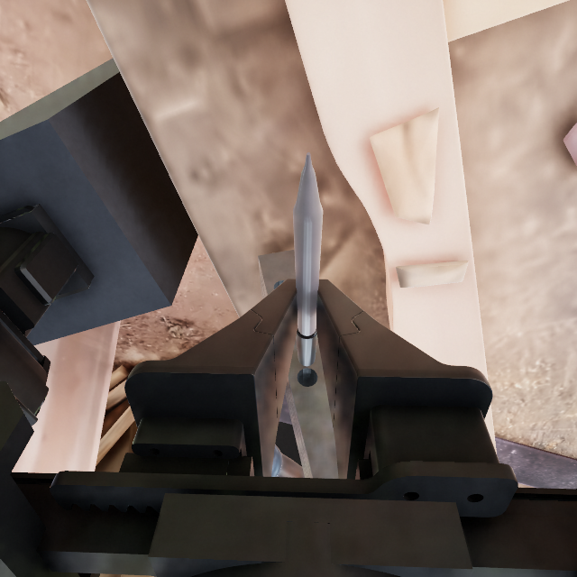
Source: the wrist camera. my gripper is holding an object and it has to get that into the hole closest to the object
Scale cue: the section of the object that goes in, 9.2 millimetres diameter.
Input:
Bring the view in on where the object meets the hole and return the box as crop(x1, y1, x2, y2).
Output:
crop(260, 300, 360, 400)
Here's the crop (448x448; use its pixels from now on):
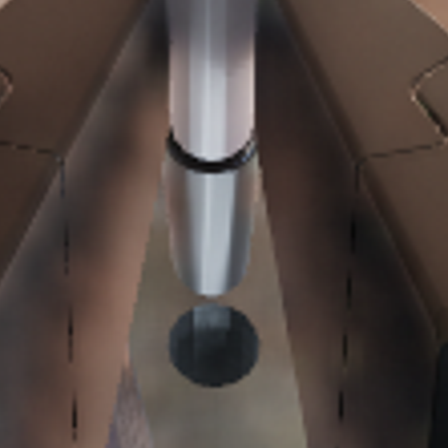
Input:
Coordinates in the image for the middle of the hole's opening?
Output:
(213, 345)
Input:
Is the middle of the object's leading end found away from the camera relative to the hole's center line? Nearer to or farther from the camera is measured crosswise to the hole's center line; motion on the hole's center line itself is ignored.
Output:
Yes
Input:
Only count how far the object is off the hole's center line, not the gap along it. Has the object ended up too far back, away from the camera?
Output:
Yes
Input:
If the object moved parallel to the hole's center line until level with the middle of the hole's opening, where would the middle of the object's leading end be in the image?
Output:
(209, 299)
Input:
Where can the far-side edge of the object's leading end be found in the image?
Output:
(212, 226)
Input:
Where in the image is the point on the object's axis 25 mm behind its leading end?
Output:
(211, 188)
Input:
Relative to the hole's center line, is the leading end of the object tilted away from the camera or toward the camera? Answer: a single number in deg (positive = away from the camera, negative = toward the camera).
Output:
+13
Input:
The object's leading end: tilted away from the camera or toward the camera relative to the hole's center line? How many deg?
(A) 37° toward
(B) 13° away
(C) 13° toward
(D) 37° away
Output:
B
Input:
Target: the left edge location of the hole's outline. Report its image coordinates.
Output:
(167, 342)
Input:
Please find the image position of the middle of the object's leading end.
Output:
(210, 262)
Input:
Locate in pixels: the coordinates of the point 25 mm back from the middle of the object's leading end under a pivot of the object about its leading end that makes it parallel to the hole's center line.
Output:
(215, 139)
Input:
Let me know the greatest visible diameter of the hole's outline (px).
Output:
93
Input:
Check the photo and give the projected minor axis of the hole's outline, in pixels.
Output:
83
